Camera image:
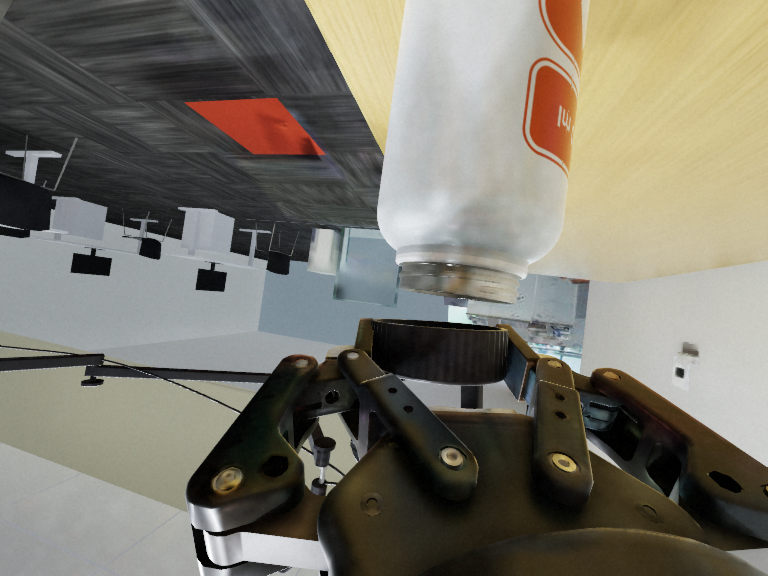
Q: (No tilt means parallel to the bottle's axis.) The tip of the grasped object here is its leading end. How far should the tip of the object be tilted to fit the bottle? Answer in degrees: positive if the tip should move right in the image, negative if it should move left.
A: +4.5°
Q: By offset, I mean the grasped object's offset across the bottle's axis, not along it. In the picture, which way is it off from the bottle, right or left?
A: left
